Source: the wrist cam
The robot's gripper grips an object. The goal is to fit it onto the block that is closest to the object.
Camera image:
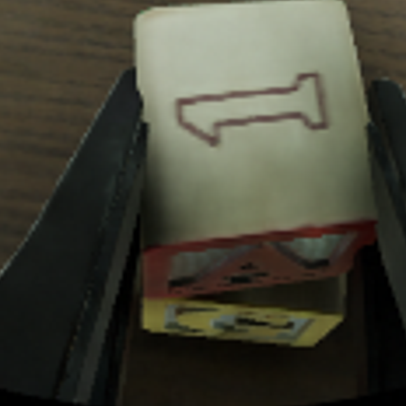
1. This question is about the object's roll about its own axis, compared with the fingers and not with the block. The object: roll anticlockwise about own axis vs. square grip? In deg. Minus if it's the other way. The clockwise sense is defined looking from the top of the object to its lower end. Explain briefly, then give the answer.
Across its lower end, its midline runs from (141, 191) to (326, 172)
Square in the fingers, that would run from (142, 176) to (327, 186)
So it's rolled about 9° anticlockwise
Answer: 9

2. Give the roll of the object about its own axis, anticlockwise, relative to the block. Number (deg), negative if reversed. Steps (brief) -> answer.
Across its lower end, its midline runs from (141, 191) to (326, 172)
Matched to the block, that would run from (142, 171) to (327, 191)
So it's rolled about 12° anticlockwise
Answer: 12

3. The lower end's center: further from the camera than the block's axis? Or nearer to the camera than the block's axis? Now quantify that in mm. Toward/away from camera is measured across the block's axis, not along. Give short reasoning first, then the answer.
Lower end at (235, 181), block at (254, 197)
Gap along the axis ≈ 2.0 mm
Pushed straight on, it lands at (234, 185)
Its miss has a component of 4.7 px further from the camera
Scale that way ≈ 6.58 px/mm
Offset = 4.7 / 6.58 = 0.7 mm
Answer: further, 0.7 mm

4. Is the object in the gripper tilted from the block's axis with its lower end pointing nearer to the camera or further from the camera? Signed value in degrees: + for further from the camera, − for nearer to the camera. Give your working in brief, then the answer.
If it were straight, the object would be seen about 17° from end-on
It's seen about 18° from end-on
Its top leans 18 - 17 = 1° further from the camera, so its lower end points nearer to the camera
Answer: -1
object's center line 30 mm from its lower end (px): (258, 106)
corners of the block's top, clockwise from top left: (176, 92), (347, 112), (344, 318), (144, 298)
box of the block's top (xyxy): [144, 92, 347, 318]
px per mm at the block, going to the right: 6.4
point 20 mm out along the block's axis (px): (270, 155)
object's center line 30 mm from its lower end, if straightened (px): (257, 108)
